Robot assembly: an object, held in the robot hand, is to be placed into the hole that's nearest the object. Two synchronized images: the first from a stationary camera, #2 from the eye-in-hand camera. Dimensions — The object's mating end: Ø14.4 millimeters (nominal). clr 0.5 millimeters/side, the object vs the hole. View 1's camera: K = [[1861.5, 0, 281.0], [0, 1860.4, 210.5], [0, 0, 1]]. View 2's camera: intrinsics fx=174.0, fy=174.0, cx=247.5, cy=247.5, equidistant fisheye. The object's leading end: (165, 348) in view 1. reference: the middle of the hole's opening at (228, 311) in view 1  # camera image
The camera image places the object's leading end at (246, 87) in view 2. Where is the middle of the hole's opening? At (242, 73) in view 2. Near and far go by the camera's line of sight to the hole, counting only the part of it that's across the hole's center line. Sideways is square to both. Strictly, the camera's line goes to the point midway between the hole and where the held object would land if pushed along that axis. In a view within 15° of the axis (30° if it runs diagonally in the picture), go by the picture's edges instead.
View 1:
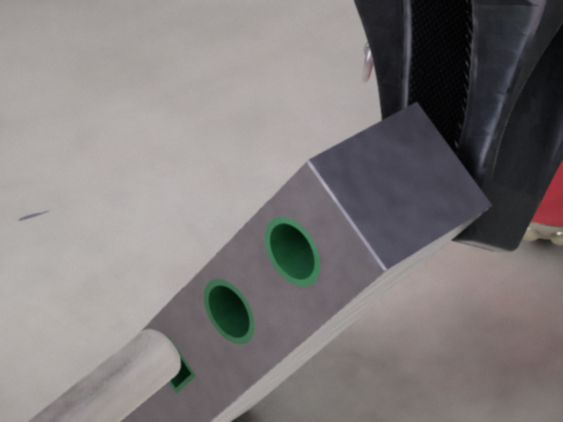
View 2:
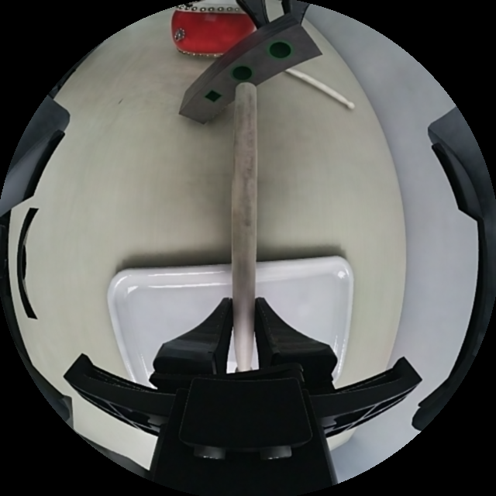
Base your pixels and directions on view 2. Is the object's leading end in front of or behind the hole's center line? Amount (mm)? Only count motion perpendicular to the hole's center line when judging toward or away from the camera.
3 mm in front
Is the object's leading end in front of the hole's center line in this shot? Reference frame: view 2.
Yes
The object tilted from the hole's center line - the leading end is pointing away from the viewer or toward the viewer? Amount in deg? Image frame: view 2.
10° toward
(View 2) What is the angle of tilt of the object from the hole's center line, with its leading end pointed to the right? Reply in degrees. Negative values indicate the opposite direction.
0
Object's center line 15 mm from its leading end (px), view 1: (123, 381)
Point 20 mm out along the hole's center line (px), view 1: (174, 343)
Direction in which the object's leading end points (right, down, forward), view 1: [0.67, -0.53, 0.53]
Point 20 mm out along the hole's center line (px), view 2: (241, 85)
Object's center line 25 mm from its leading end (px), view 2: (245, 112)
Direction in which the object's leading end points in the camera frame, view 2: [0.01, -0.99, -0.15]
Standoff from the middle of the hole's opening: 26 mm
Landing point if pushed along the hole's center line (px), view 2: (246, 71)
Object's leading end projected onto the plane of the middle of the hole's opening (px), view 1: (235, 306)
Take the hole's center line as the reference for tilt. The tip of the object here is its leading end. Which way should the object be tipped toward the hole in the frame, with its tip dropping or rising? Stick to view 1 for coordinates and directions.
dropping
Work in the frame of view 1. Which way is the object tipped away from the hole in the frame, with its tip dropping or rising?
rising
